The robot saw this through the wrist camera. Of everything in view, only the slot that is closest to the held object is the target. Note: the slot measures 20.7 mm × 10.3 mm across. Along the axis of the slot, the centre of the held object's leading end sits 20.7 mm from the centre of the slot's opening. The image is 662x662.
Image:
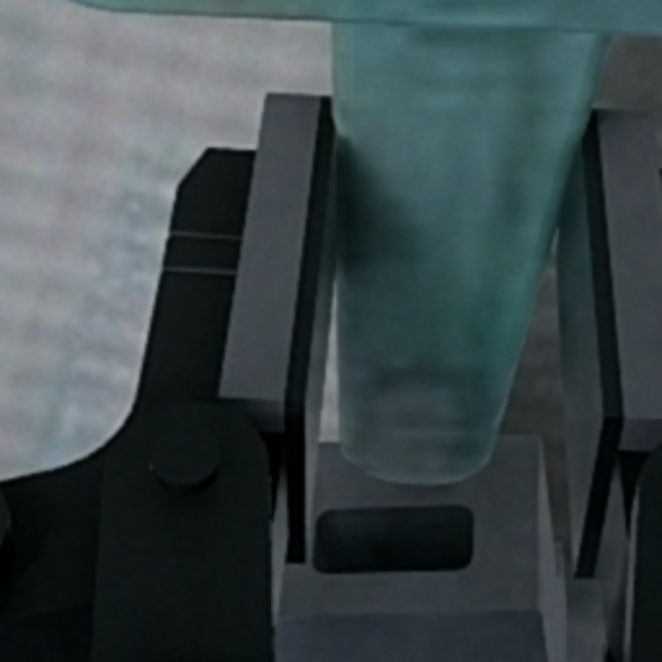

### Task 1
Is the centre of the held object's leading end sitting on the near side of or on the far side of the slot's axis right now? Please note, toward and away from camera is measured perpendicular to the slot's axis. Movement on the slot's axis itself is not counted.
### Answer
near side
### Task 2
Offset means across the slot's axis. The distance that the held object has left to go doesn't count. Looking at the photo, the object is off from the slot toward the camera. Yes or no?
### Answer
Yes
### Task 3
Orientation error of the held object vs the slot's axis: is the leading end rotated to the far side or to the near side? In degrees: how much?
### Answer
13.4 degrees to the far side
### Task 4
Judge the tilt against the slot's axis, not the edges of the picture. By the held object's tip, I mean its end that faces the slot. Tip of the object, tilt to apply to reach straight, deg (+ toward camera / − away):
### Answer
13.4°
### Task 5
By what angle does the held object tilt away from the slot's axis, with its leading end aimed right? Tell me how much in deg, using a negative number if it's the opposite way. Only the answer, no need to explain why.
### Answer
-8.4
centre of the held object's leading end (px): (414, 454)
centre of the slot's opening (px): (393, 539)
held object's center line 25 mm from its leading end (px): (428, 341)
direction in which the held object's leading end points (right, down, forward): [-0.04, 0.64, 0.77]
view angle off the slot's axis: 38.5 degrees
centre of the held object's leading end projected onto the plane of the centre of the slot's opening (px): (434, 562)
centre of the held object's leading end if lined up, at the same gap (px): (371, 431)
